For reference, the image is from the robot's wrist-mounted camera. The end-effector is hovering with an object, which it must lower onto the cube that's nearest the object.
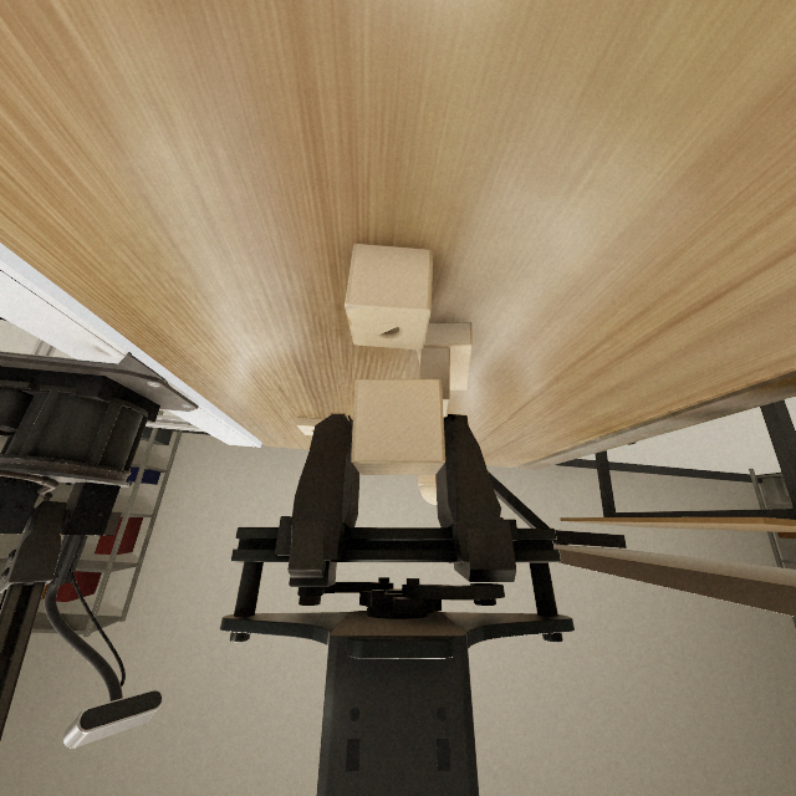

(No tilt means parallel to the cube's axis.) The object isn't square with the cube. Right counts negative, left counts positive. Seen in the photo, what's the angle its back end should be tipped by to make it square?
4°
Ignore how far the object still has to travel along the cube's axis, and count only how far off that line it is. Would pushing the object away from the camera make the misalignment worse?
Yes
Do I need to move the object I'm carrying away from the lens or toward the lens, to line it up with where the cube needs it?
I need to move it toward the lens.
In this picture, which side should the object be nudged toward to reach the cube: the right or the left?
It should be nudged toward the left.
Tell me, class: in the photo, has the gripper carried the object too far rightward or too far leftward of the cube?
It has carried it too far rightward.
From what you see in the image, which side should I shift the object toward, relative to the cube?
The left
